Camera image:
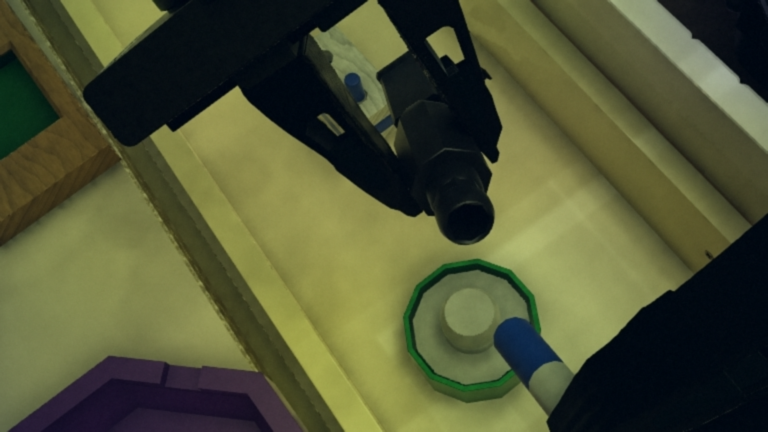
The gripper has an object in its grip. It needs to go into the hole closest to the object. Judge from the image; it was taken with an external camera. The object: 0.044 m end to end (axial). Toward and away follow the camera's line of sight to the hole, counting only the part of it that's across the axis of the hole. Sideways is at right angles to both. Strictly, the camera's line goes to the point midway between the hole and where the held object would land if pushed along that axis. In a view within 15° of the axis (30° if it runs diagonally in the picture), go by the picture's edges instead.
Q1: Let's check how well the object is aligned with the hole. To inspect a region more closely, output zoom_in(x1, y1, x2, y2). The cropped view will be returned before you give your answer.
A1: zoom_in(260, 72, 620, 432)
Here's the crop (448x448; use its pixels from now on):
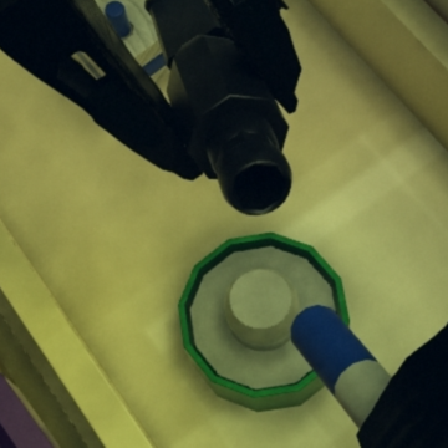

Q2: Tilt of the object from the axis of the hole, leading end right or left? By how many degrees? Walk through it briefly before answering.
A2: Leading end at (311, 324)
20 mm back along its center line: (369, 395)
If it were straight, that would be at (347, 408)
The difference has a component of 25.4 px right
At about 6.6 px/mm, that's 25.4 / 6.6 = 3.8 mm
Its tail end leans asin(3.8 / 20) = 11° that way, so its leading end points left
Answer: 11° left

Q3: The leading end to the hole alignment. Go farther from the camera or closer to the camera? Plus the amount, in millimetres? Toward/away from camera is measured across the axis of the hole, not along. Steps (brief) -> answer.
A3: Leading end at (311, 324), hole at (259, 188)
Gap along the axis ≈ 34.9 mm
Pushed straight in, it lands at (262, 210)
Its miss has a component of 20.7 px farther from the camera
Scale that way ≈ 4.21 px/mm
Offset = 20.7 / 4.21 = 4.9 mm
Answer: 4.9 mm closer

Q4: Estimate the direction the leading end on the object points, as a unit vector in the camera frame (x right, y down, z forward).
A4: [-0.32, -0.43, 0.85]
